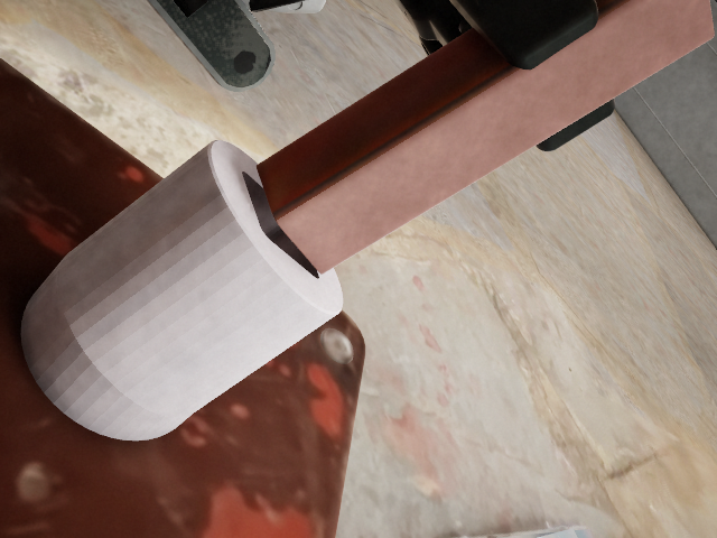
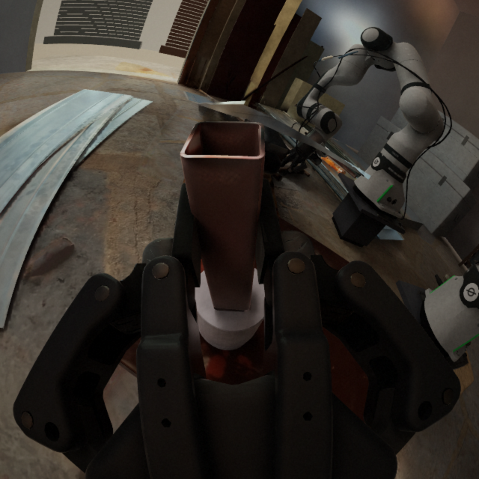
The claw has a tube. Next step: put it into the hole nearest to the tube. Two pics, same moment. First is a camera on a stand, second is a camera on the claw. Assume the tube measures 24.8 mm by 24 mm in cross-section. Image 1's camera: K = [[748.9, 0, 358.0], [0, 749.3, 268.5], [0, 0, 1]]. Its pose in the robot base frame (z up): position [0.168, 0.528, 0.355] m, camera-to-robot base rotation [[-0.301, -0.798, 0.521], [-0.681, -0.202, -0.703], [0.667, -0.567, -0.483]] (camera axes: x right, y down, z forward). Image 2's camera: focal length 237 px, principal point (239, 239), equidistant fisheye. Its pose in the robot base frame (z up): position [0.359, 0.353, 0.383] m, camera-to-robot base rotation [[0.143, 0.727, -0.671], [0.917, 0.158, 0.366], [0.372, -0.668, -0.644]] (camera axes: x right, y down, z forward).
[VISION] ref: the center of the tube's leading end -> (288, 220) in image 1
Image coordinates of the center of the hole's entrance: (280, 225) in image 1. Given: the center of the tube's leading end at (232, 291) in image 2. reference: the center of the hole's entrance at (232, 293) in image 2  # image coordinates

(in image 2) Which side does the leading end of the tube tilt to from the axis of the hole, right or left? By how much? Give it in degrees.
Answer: Right, 6°
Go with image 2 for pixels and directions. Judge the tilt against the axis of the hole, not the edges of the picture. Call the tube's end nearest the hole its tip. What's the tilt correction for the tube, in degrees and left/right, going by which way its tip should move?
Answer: 6° left
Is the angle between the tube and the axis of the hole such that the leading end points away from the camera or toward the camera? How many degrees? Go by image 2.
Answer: Away, 1°
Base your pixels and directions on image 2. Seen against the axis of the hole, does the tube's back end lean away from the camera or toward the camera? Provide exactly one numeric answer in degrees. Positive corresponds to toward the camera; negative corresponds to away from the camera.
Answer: 1
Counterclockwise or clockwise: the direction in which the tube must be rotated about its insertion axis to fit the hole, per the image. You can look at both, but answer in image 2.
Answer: counterclockwise
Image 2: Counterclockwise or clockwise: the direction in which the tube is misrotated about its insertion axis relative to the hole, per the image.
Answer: clockwise
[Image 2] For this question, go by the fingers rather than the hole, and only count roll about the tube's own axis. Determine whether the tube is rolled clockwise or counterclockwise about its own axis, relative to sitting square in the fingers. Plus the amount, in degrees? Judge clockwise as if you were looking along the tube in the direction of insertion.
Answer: Clockwise, 8°
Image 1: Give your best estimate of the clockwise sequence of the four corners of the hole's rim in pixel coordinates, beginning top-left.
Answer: (239, 167), (296, 217), (321, 283), (262, 233)
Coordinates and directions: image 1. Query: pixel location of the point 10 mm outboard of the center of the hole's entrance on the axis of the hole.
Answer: (312, 202)
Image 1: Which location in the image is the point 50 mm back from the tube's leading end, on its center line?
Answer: (462, 112)
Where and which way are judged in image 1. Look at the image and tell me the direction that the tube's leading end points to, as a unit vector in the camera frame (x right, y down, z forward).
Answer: [-0.85, 0.51, 0.13]
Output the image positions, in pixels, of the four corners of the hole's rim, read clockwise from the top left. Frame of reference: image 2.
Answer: (215, 275), (250, 277), (251, 312), (212, 310)
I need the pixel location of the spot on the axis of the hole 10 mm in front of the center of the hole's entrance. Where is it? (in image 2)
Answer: (233, 286)
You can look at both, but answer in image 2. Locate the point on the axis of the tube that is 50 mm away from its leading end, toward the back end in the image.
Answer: (230, 247)
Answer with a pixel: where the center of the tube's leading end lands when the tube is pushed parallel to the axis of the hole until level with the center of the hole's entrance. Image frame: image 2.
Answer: (232, 293)
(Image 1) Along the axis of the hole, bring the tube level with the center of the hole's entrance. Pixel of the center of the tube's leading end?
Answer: (281, 225)
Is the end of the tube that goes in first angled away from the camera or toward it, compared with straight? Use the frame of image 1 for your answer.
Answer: toward
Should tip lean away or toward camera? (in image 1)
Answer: away
